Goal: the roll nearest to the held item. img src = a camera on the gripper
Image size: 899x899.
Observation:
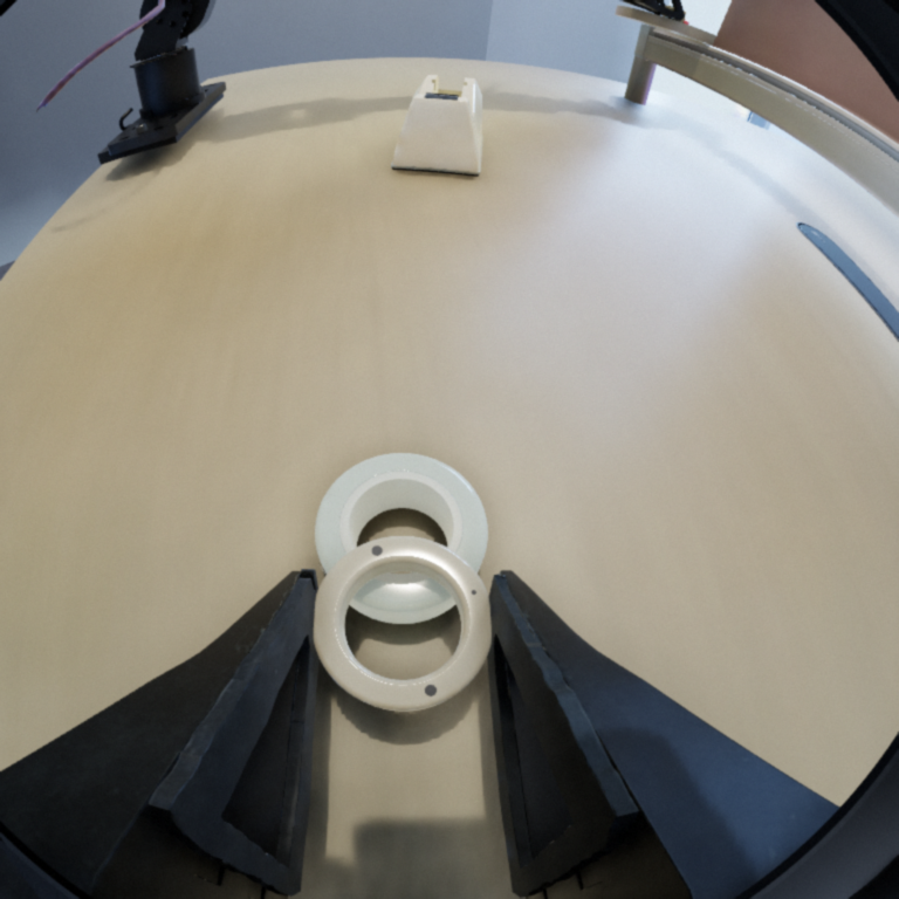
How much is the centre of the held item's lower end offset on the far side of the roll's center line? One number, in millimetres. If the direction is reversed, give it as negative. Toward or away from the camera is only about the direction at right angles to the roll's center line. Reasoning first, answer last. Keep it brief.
Bottom at [402, 626], roll at [400, 524]
Gap along the axis ≈ 0.7 mm
Pushed straight on, it lands at [403, 627]
Its miss has a component of 103.3 px towards the camera
Scale that way ≈ 3.99 px/mm
Offset = 103.3 / 3.99 = 25.9 mm
Answer: -25.9

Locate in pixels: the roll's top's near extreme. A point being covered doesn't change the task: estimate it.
[406, 609]

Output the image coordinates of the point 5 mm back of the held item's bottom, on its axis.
[402, 621]

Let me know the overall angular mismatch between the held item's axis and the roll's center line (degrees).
1°
